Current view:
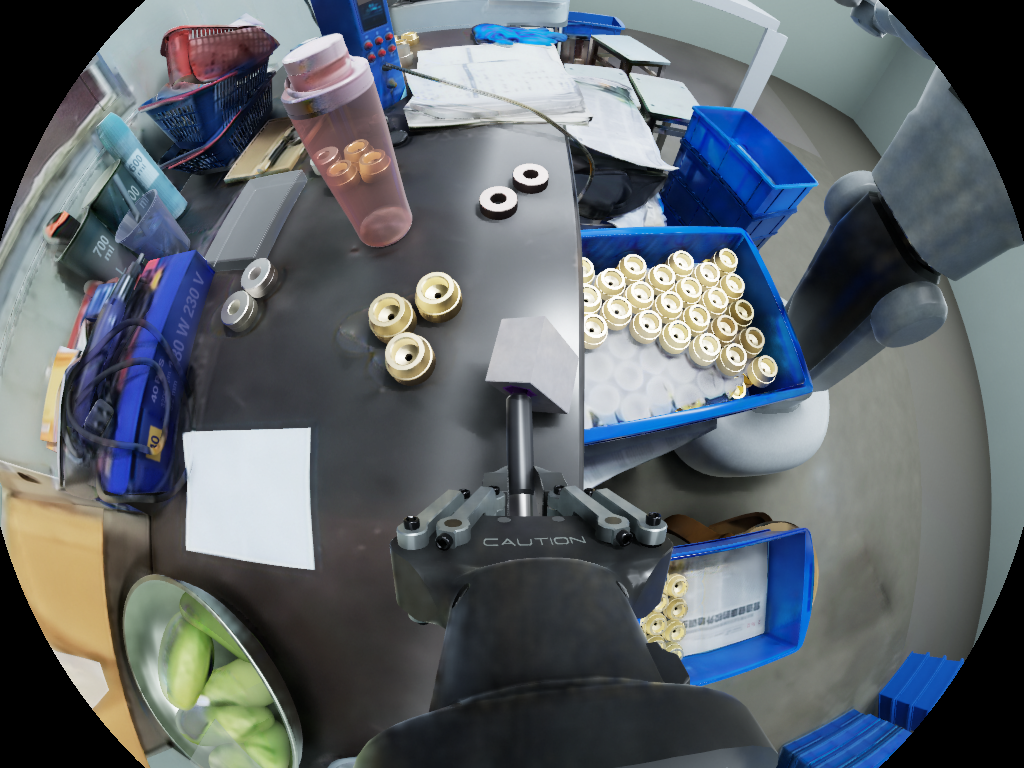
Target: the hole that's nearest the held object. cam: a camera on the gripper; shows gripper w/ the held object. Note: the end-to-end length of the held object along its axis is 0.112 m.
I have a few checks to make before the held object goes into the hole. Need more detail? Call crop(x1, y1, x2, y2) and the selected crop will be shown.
crop(460, 370, 580, 490)
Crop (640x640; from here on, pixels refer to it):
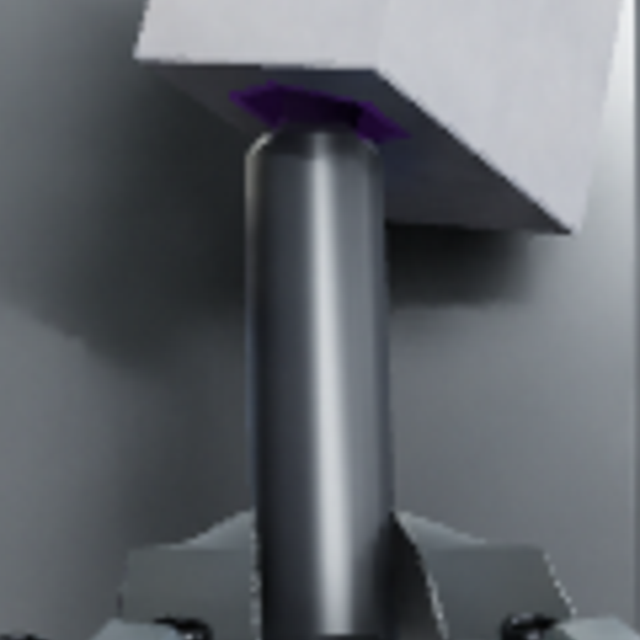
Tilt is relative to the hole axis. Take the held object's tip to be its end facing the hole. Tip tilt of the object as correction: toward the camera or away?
As correction, the tip should be tilted 9.2° toward the camera.
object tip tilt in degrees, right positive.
-13.2
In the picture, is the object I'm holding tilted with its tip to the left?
Yes
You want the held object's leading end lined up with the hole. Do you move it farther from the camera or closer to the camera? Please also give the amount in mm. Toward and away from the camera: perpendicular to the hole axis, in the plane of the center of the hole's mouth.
Can't tell exactly from this view: probably between 10.0 mm closer and 1.0 mm farther. A closer look or another angle would help.
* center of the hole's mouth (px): (317, 115)
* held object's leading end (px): (313, 141)
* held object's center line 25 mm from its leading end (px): (317, 331)
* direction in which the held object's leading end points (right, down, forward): [-0.01, -0.90, 0.44]
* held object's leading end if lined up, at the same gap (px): (313, 136)
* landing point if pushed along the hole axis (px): (318, 121)
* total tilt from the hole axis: 16.0°
